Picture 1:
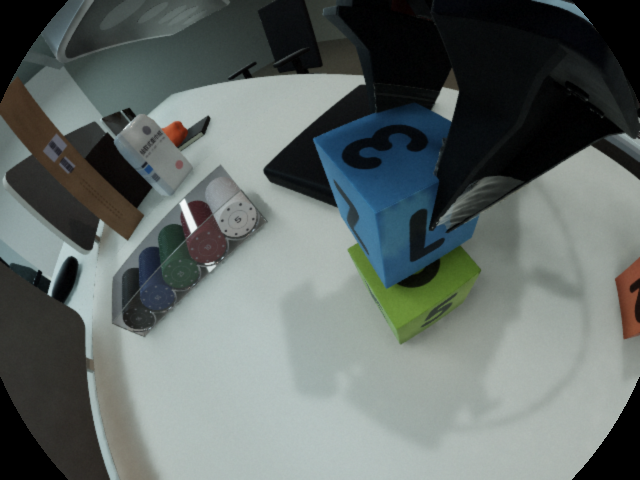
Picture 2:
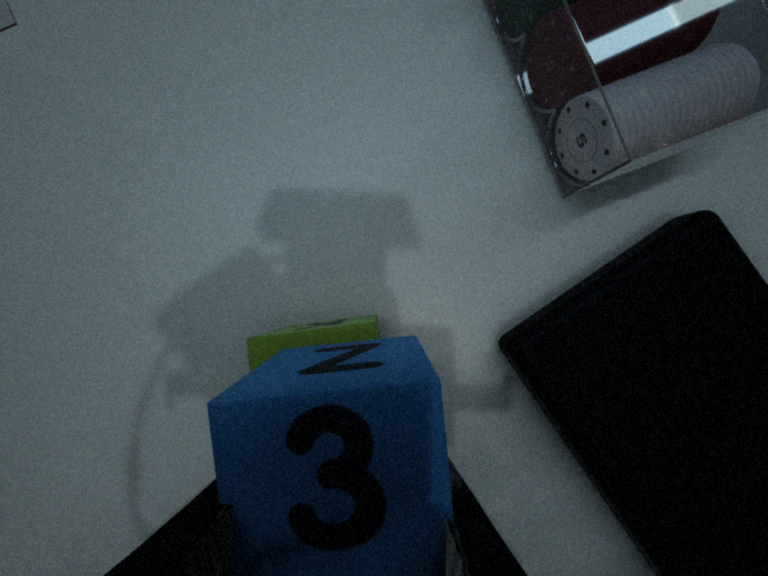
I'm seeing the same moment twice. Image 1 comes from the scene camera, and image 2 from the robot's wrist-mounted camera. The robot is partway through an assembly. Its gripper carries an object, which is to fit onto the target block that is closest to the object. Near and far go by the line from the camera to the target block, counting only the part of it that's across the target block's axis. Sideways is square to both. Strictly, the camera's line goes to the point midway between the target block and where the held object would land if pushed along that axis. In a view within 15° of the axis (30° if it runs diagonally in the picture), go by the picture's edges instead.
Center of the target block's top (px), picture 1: (412, 259)
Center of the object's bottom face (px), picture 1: (404, 226)
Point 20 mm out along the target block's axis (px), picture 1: (411, 236)
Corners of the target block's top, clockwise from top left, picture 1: (346, 248), (421, 203), (482, 270), (396, 330)
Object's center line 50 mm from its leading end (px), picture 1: (399, 140)
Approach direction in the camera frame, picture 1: [0.34, 0.53, 0.78]
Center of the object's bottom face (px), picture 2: (356, 408)
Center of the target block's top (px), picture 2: (317, 393)
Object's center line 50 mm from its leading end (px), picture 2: (336, 505)
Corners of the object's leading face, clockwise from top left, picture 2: (281, 348), (416, 334), (429, 467), (297, 481)
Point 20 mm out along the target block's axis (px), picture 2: (305, 412)
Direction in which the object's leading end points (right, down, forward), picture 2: [0.00, -0.04, 1.00]
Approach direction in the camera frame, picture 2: [0.00, 0.02, 1.00]
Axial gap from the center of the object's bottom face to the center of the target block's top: 6 mm
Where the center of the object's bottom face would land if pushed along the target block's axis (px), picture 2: (357, 403)
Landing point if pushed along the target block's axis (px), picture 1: (405, 233)

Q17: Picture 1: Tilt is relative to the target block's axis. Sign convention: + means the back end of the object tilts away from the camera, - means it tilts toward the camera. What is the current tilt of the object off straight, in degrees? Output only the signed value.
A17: +1.6

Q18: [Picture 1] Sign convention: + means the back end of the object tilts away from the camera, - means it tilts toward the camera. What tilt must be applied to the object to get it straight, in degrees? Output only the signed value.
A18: -1.6

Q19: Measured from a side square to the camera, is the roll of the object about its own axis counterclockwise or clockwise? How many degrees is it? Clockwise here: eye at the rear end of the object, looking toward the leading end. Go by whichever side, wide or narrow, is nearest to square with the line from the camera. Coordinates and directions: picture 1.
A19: Counterclockwise, 33.0 degrees

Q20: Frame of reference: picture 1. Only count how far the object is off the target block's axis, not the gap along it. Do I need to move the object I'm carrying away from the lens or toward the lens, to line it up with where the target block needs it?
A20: I need to move it toward the lens.

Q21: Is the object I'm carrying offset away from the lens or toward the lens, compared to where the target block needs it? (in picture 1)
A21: It's offset away from the lens.

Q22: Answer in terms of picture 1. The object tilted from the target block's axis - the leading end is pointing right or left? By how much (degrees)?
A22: Left, 2.9 degrees

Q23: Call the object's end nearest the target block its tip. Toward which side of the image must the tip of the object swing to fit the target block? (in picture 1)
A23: Right

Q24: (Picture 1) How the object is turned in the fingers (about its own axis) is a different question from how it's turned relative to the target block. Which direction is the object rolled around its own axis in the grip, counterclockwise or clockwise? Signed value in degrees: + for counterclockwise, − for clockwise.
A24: 8.6

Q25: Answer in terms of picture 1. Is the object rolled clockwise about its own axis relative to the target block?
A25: Yes

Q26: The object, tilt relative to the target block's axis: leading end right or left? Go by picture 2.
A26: Left

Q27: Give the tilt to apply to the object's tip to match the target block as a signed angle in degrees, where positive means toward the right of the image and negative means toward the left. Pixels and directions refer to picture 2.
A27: +1.6°
